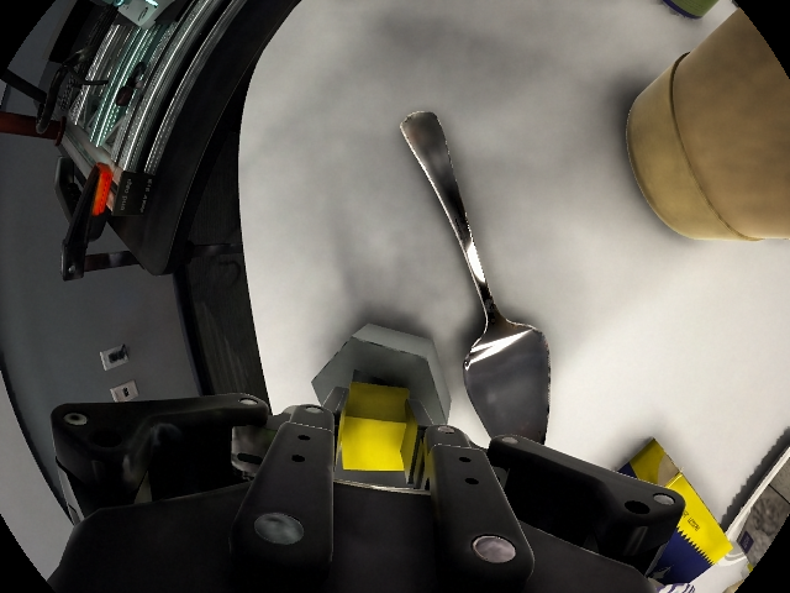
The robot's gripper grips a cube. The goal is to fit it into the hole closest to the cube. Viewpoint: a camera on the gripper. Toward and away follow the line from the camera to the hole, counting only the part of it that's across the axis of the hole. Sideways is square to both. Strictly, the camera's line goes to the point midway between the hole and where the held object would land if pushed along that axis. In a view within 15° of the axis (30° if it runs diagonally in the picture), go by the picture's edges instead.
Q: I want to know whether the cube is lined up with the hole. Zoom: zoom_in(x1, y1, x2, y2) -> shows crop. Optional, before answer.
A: zoom_in(330, 310, 480, 460)
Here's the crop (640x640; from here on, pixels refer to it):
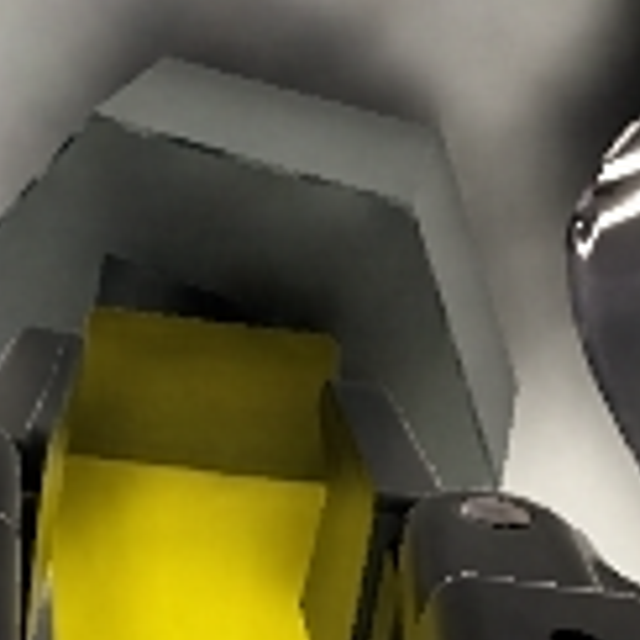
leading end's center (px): [211, 427]
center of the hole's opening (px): [196, 405]
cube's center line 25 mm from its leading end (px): [190, 563]
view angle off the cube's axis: 34°
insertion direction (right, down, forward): [0.24, -0.16, 0.96]
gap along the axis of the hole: 3.7 mm
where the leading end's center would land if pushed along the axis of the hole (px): [219, 412]
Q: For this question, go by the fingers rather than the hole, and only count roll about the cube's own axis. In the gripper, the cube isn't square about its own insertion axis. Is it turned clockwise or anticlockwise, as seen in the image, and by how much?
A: anticlockwise, 8°
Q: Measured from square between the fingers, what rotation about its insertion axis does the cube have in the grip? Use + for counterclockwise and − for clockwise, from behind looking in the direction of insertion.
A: 8°
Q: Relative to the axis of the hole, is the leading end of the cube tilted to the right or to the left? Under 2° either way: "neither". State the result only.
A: left
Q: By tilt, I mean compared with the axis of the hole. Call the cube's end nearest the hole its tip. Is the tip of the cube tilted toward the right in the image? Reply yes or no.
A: no
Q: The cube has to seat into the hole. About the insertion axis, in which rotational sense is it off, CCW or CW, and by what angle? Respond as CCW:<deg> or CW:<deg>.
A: CCW:9
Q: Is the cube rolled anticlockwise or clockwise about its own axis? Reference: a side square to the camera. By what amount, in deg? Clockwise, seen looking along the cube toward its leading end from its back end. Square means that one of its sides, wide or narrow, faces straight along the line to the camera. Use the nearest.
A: anticlockwise, 6°
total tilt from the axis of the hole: 12°
